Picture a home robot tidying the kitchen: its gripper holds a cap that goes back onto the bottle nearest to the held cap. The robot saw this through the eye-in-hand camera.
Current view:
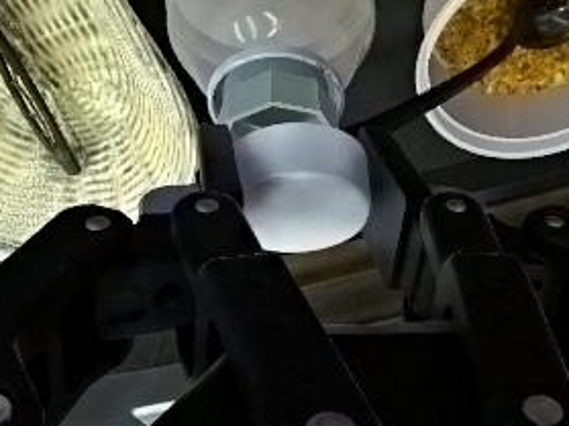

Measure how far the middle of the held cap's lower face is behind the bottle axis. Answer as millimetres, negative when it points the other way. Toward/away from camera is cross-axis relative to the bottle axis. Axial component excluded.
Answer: +4
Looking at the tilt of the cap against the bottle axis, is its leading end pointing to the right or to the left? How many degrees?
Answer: Right, 1°
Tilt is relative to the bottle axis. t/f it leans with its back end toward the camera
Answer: false
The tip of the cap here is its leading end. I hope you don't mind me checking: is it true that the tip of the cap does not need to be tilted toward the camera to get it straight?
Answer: Yes
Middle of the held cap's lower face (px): [294, 167]
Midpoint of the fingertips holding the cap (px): [289, 162]
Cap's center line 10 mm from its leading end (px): [296, 203]
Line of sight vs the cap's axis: 56°
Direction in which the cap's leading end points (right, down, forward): [0.07, -0.79, 0.60]
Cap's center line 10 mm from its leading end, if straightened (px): [296, 201]
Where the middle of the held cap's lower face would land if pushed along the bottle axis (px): [293, 156]
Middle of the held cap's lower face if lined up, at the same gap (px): [279, 156]
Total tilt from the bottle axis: 6°
